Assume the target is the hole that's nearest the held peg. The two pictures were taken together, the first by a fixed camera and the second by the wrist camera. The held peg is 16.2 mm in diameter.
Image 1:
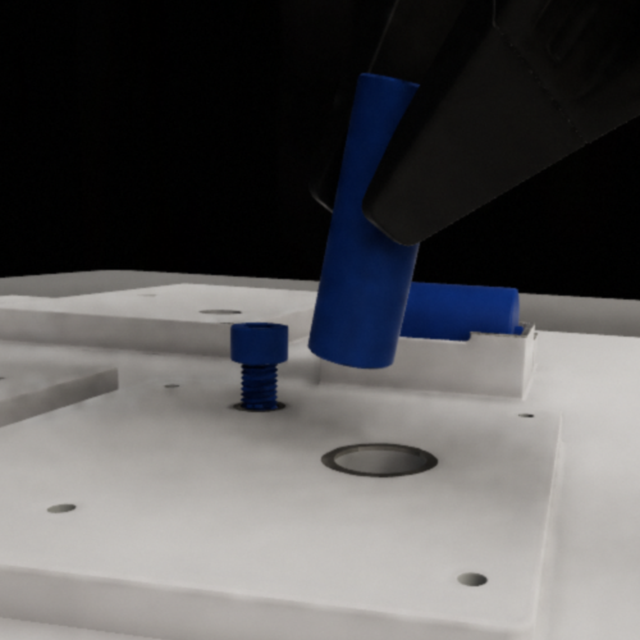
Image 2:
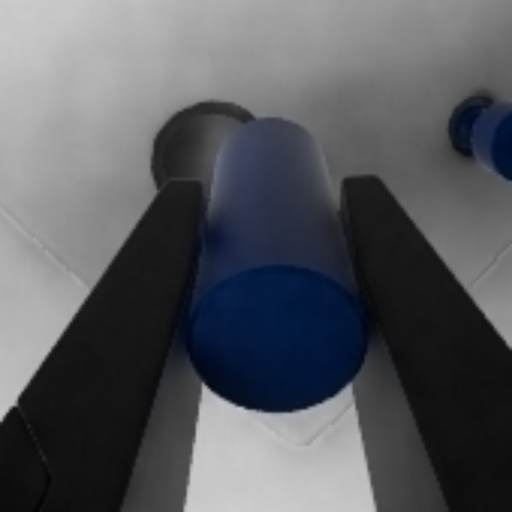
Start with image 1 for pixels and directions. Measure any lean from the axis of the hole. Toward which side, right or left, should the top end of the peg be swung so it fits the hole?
left
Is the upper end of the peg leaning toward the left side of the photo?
No
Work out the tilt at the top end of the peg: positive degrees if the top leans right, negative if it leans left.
+10°
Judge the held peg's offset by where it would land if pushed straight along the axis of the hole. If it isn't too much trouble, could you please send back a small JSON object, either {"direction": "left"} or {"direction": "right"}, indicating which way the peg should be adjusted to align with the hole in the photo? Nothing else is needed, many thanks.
{"direction": "right"}
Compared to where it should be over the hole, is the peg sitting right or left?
left
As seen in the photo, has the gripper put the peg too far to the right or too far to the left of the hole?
It has put it too far to the left.
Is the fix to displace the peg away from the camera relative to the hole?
No
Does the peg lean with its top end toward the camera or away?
toward
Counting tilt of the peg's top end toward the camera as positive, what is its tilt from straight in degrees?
6°
